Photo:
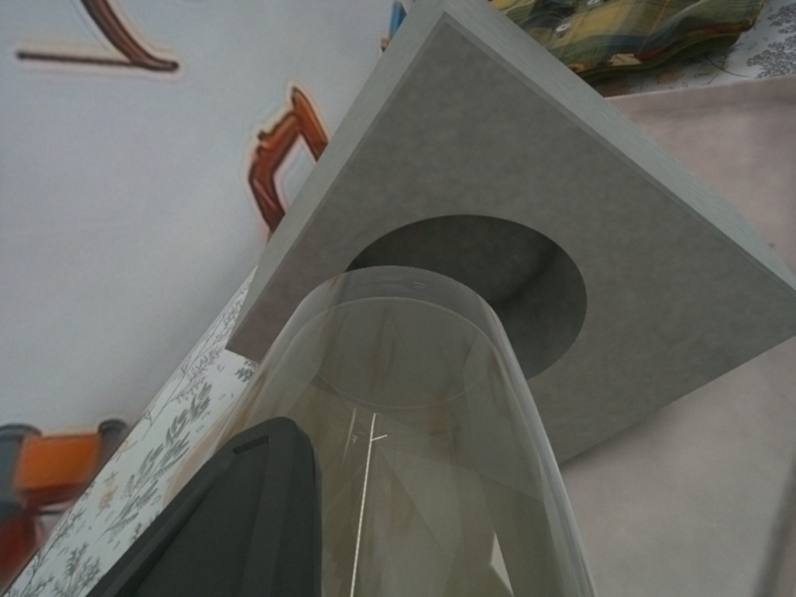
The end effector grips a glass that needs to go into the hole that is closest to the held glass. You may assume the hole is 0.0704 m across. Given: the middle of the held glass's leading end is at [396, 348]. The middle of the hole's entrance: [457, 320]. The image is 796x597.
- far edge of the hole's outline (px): [453, 395]
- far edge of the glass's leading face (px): [401, 413]
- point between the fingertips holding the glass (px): [352, 584]
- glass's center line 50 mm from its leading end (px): [378, 555]
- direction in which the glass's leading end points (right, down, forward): [0.06, -0.66, 0.75]
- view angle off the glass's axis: 47°
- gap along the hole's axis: 16.4 mm
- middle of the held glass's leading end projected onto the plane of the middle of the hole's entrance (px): [399, 304]

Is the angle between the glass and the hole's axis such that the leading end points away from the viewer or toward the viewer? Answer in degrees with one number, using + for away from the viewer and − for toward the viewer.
1

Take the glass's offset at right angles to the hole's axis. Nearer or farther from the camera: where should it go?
farther

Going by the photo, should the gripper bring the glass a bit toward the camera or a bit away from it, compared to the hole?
A bit away from the camera, 6.2 mm.
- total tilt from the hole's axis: 2°
